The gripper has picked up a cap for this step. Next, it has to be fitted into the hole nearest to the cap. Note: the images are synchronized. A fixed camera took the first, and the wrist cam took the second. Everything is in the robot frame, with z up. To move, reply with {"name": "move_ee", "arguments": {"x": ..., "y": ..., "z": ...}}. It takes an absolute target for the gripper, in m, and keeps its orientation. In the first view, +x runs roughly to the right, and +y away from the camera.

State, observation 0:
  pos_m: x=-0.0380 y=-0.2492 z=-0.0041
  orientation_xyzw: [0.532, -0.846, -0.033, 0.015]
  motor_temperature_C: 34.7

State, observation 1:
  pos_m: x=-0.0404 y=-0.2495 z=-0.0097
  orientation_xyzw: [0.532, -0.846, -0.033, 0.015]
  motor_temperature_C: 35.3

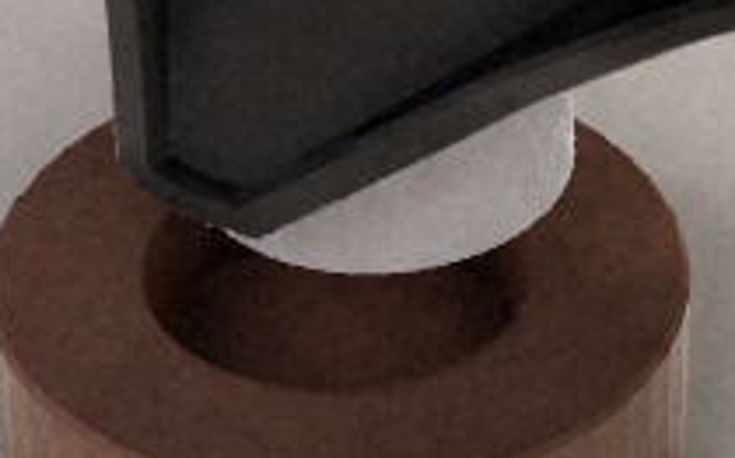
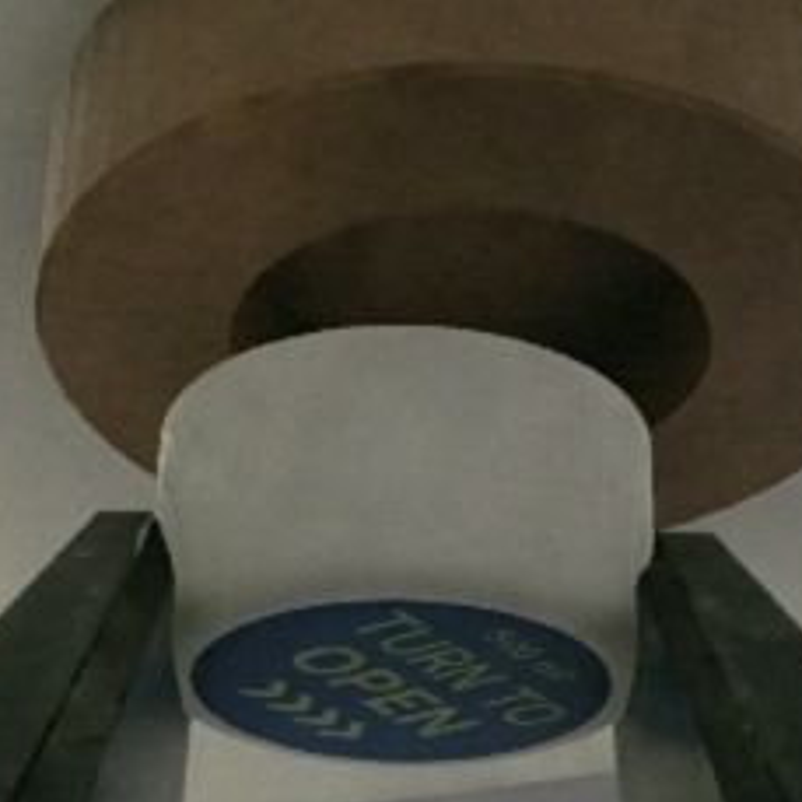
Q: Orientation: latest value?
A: [0.532, -0.846, -0.033, 0.015]

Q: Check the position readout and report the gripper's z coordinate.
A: -0.0097

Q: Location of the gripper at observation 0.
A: x=-0.0380 y=-0.2492 z=-0.0041
